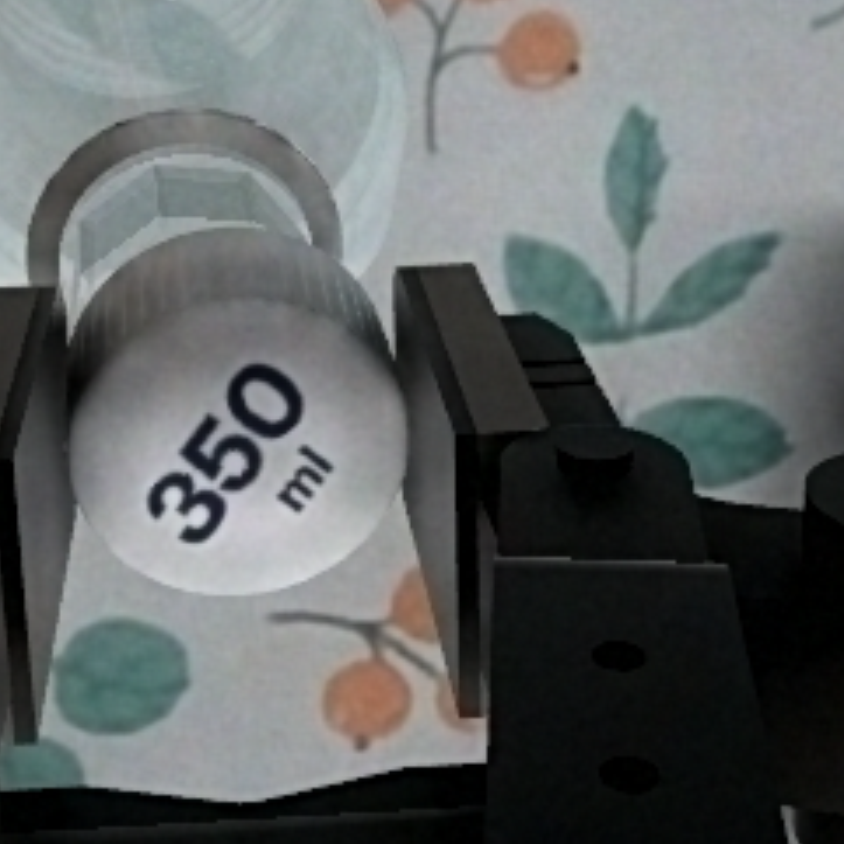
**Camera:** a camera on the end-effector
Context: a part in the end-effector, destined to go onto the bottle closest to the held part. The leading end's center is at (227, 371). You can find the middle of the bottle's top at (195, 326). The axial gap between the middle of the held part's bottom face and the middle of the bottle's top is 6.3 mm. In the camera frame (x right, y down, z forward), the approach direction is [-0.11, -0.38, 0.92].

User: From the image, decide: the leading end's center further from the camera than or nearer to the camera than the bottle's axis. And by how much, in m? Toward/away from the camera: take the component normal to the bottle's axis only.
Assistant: 0.0015 m further
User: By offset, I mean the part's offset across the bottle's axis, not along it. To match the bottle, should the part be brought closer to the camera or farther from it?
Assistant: Closer
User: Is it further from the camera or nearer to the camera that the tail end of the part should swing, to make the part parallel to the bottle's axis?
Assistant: further
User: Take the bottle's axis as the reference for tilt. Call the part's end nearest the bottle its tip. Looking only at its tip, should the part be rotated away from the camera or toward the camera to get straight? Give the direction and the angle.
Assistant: Toward the camera, 2°
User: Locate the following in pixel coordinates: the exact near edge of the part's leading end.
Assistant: (206, 227)
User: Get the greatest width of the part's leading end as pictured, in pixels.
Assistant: 322
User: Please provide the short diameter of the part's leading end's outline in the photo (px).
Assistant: 280
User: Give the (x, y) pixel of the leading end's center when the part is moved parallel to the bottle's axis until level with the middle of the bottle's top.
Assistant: (222, 336)
